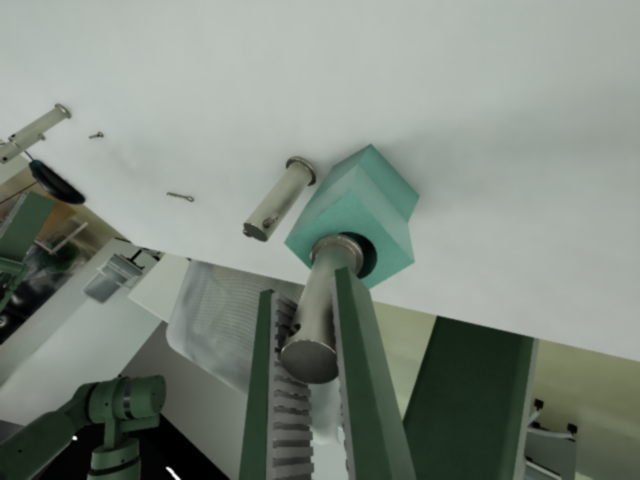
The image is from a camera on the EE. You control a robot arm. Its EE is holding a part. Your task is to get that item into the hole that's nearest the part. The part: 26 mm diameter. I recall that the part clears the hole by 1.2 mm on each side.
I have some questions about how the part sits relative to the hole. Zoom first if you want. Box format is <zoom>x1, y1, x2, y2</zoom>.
<zoom>240, 190, 440, 390</zoom>
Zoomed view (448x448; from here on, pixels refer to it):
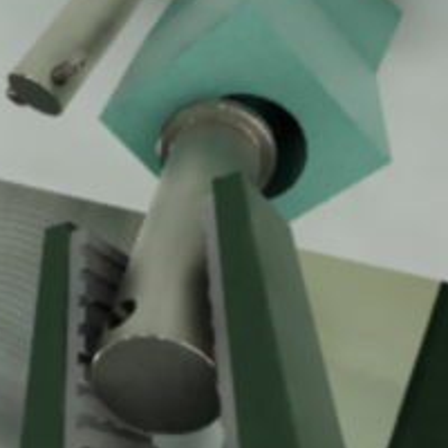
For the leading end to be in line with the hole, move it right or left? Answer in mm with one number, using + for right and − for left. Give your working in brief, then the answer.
Leading end at [217, 149], hole at [243, 150]
Gap along the axis ≈ 1.9 mm
Pushed straight in, it lands at [218, 145]
Its miss has a component of 25.6 px left
Scale that way ≈ 4.49 px/mm
Offset = 25.6 / 4.49 = 5.7 mm
Answer: 5.7
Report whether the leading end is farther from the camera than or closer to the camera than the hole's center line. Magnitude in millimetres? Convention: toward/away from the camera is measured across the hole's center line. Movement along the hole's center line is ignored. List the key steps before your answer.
Leading end at [217, 149], hole at [243, 150]
Gap along the axis ≈ 1.9 mm
Pushed straight in, it lands at [218, 145]
Its miss has a component of 0.2 px closer to the camera
Scale that way ≈ 3.83 px/mm
Offset = 0.2 / 3.83 = 0.1 mm
Answer: closer, 0.1 mm
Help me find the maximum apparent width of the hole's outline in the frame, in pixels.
127 px
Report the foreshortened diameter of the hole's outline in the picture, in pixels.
108 px
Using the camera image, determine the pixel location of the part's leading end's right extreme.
[275, 161]
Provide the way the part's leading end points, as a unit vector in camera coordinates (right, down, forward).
[0.17, -0.45, 0.87]
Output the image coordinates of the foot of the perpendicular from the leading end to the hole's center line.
[242, 154]
